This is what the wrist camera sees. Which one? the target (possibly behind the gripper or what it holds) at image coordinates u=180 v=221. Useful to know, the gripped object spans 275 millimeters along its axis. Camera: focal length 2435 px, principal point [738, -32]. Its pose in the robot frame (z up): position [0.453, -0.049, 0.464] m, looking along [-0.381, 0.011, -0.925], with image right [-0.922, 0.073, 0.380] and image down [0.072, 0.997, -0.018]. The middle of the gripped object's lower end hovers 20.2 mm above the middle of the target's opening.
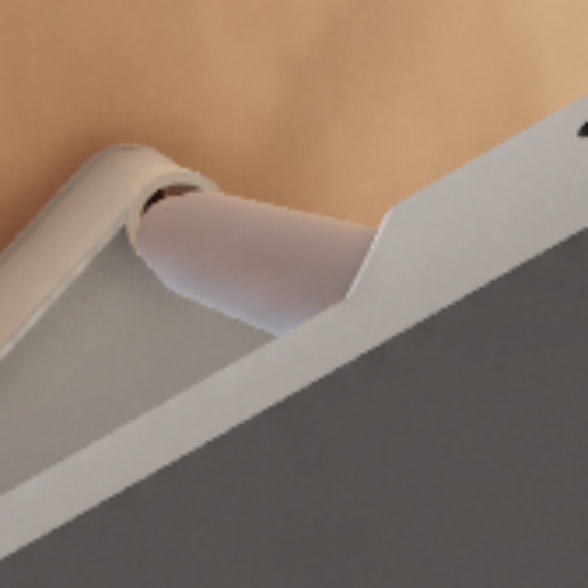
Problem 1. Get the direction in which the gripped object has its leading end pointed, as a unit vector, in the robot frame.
[0.04, 0.01, -1.00]

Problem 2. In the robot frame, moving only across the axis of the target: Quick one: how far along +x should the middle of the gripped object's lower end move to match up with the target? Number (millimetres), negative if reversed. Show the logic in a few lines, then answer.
Move right ≈ 3.9 mm, along [-1.00, 0.08, 0.00]
Move down in the image ≈ -0.6 mm, along [0.08, 1.00, 0.00]
x: 3.9 × -1.0 + -0.6 × 0.08 = -3.9 mm
So: -3.9

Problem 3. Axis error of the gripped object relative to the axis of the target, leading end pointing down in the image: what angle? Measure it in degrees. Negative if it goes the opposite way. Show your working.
Leading end at [177, 236]
50 mm back along its center line: [251, 260]
If it were straight, that would be at [238, 266]
The difference has a component of 6.4 px up in the image
At about 7.31 px/mm, that's 6.4 / 7.31 = 0.9 mm
Its rear end leans asin(0.9 / 50) = 1° that way, so its leading end points down in the image
So: +1
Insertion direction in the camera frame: [-0.38, 0.02, 0.92]
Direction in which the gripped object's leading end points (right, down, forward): [-0.41, 0.03, 0.91]
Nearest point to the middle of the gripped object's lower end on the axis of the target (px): [202, 231]
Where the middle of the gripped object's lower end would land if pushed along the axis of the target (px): [156, 225]
